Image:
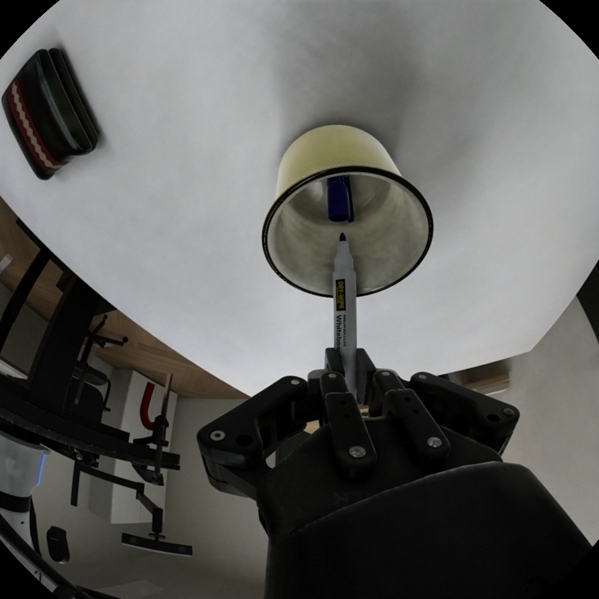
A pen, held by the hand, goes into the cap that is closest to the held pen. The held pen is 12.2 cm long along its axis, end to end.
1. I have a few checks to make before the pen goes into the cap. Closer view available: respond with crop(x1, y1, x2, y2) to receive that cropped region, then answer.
crop(290, 190, 390, 290)
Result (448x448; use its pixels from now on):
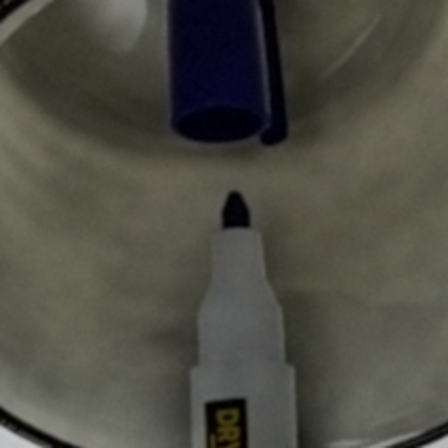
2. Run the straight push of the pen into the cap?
Yes. It's lined up and straight, so guide it straight in.
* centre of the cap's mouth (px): (220, 124)
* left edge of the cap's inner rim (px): (177, 127)
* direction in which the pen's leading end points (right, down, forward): [0.00, -0.99, 0.13]
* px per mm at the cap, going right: 6.5
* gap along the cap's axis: 0.011 m
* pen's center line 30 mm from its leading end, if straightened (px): (244, 380)
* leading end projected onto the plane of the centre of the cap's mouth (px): (230, 128)
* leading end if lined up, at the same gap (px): (223, 187)
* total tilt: 1°
